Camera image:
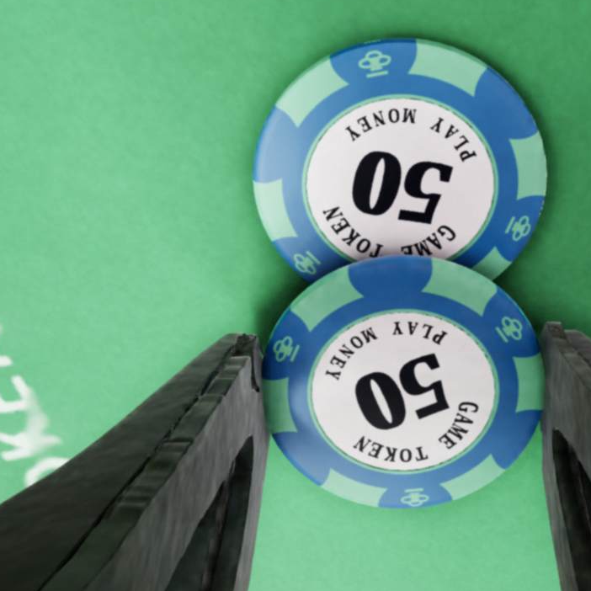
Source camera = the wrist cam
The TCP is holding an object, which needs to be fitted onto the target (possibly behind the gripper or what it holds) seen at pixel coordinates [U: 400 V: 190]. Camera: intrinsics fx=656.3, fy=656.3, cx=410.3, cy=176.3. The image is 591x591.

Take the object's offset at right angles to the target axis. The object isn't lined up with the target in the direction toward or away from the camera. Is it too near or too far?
Too far

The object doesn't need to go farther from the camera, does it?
No, it doesn't.

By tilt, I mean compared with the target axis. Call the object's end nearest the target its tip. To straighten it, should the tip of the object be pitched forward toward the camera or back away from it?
The tip should be pitched forward toward the camera.
